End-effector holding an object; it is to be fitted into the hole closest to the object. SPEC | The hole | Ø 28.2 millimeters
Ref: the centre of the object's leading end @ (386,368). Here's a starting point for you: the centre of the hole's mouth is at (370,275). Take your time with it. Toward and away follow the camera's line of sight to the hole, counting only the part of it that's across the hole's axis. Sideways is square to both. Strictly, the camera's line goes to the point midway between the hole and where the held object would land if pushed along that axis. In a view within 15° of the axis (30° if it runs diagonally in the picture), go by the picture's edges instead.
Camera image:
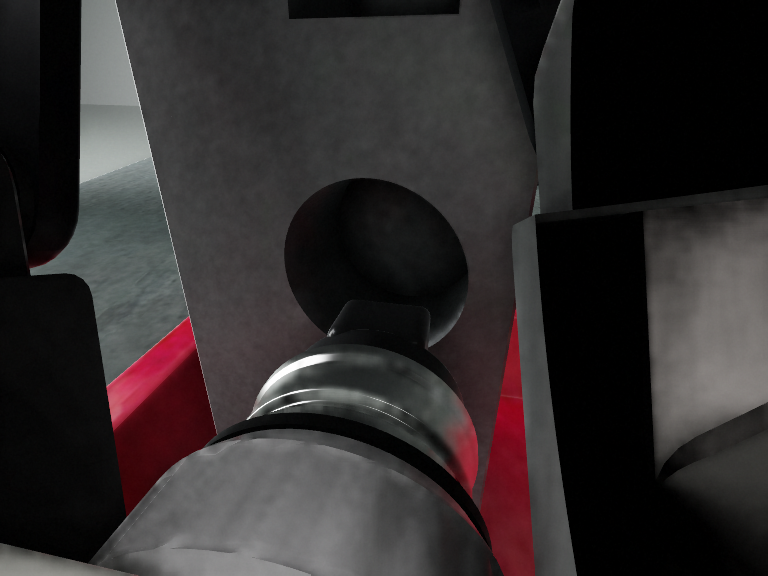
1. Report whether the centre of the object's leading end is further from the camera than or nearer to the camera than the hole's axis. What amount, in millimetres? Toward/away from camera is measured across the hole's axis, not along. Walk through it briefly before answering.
Leading end at (386,368), hole at (370,275)
Gap along the axis ≈ 7.3 mm
Pushed straight in, it lands at (400,340)
Its miss has a component of 39.5 px further from the camera
Scale that way ≈ 5.55 px/mm
Offset = 39.5 / 5.55 = 7.1 mm
So: 7.1 mm further

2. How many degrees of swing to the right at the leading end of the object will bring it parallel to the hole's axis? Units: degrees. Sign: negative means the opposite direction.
+4

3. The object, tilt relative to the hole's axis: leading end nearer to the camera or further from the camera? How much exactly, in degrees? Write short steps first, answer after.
If it were straight, the object would be seen about 41° from end-on
It's seen about 35° from end-on
Its back end leans 41 - 35 = 6° nearer to the camera, so its leading end points further from the camera
So: 6° further

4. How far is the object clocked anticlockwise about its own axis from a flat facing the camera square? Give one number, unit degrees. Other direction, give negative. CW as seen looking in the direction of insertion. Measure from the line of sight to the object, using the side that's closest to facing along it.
+13

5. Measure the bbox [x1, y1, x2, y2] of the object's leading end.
[346, 295, 432, 433]

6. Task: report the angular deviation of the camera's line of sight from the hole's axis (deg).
31

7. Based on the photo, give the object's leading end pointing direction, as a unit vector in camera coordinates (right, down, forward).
[0.19, -0.39, 0.90]

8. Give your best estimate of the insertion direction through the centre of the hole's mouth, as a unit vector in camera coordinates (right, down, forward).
[0.29, -0.43, 0.85]

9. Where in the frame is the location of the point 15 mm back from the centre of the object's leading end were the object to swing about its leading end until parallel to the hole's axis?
(346,450)
